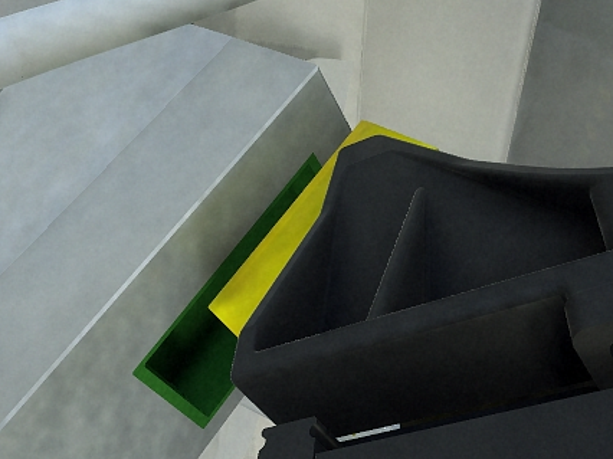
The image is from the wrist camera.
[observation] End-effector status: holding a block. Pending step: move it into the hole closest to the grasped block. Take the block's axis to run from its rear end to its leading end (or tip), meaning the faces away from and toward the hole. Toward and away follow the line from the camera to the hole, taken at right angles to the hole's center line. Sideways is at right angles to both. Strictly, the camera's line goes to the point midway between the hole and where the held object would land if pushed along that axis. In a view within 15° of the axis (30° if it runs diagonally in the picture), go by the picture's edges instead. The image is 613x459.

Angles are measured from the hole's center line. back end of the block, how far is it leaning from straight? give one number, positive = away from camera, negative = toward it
-15°

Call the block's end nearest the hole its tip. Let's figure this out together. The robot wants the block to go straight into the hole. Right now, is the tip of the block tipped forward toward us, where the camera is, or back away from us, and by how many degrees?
Back away from us, 15 degrees.

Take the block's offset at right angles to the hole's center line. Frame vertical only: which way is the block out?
Toward the top

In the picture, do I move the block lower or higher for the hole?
Move it lower in the picture.

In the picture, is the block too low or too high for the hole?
It's too high in the picture.

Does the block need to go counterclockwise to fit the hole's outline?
No

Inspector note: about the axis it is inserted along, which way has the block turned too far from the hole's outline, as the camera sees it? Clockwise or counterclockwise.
counterclockwise
